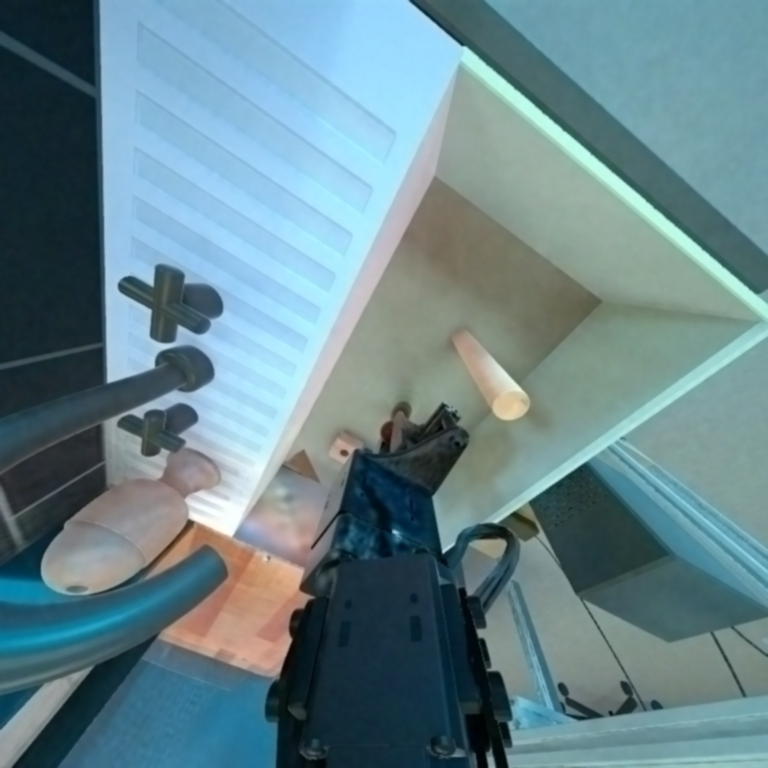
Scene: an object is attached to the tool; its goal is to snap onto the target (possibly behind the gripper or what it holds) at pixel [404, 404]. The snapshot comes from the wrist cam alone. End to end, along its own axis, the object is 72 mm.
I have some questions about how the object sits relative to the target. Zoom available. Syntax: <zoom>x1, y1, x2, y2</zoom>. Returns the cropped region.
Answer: <zoom>350, 360, 450, 460</zoom>
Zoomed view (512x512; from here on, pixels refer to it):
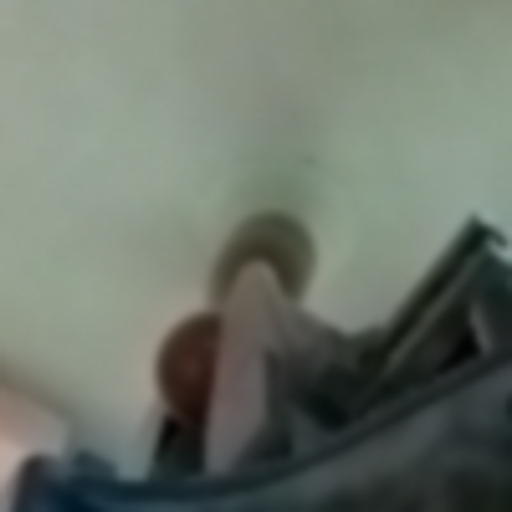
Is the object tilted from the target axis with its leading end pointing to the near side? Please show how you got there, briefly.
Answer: If it were straight, the object would be seen about 32° from end-on
It's seen about 18° from end-on
Its rear end leans 32 - 18 = 14° to the near side, so its leading end points to the far side
Answer: No
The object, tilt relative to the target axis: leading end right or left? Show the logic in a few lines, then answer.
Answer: Leading end at [273, 249]
50 mm back along its center line: [228, 339]
If it were straight, that would be at [262, 414]
The difference has a component of 39.0 px left
At about 6.33 px/mm, that's 39.0 / 6.33 = 6.2 mm
Its rear end leans asin(6.2 / 50) = 7° that way, so its leading end points right
Answer: Right
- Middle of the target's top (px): [277, 229]
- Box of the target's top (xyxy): [195, 155, 361, 299]
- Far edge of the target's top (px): [273, 299]
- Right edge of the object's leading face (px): [317, 254]
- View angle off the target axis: 31°
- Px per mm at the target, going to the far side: 4.2
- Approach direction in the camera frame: [0.11, -0.43, 0.90]
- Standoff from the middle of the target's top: 8.0 mm
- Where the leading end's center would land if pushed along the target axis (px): [275, 229]
